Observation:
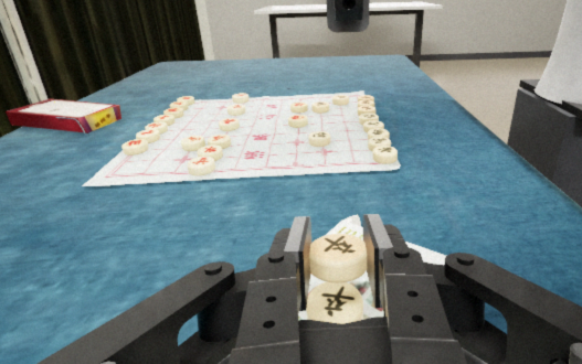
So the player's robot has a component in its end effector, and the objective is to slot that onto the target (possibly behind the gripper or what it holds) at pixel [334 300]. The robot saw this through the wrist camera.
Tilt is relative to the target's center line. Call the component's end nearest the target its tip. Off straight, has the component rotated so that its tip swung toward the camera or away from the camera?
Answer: Toward the camera

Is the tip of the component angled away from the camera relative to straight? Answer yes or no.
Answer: no

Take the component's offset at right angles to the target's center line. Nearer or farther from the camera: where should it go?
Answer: nearer

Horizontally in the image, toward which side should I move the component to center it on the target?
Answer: The left.
